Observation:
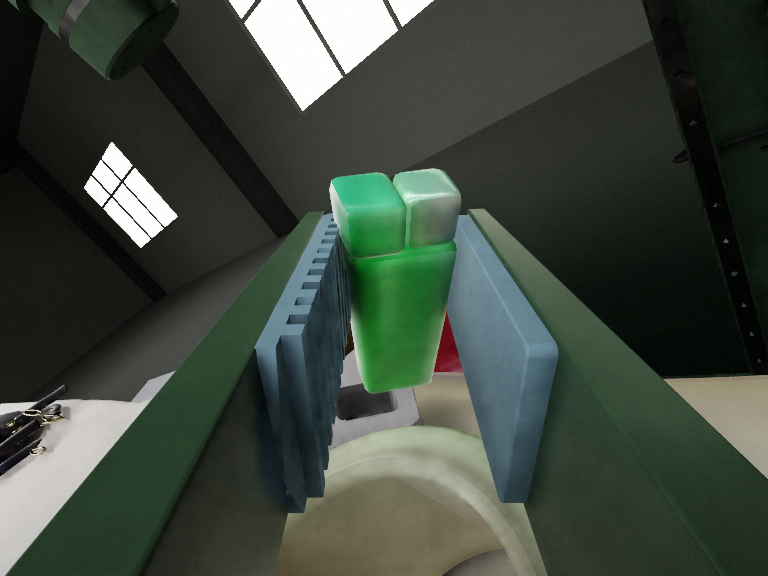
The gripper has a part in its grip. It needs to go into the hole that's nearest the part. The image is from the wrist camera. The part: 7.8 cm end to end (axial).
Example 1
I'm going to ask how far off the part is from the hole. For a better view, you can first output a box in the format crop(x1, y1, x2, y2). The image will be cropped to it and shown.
crop(180, 210, 520, 550)
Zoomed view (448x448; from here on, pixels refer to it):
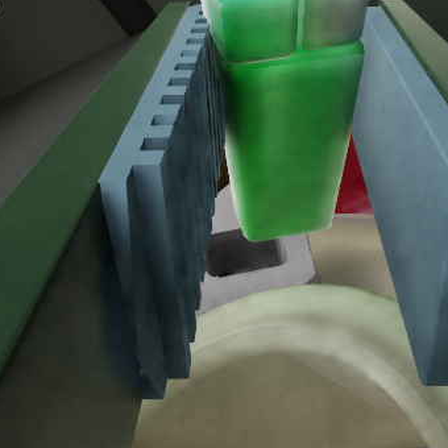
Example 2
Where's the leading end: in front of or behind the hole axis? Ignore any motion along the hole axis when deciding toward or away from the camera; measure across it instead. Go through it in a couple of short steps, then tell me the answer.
Leading end at (282, 220), hole at (242, 250)
Gap along the axis ≈ 28.0 mm
Pushed straight in, it lands at (287, 259)
Its miss has a component of 19.6 px toward the viewer
Scale that way ≈ 3.35 px/mm
Offset = 19.6 / 3.35 = 5.9 mm
Answer: in front
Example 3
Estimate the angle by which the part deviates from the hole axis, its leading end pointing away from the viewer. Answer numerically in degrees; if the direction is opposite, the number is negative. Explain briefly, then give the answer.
If it were straight, the part would be seen about 23° from end-on
It's seen about 23° from end-on
Its tail end leans 23 - 23 = 0°
Answer: 0
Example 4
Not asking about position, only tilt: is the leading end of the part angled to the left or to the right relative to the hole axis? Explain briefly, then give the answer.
Leading end at (282, 220)
50 mm back along its center line: (289, 100)
If it were straight, that would be at (268, 99)
The difference has a component of 20.4 px to the right
At about 5.98 px/mm, that's 20.4 / 5.98 = 3.4 mm
Its tail end leans asin(3.4 / 50) = 4° that way, so its leading end points to the left
Answer: left
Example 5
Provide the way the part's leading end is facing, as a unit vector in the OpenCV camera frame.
[0.00, 0.58, 0.81]
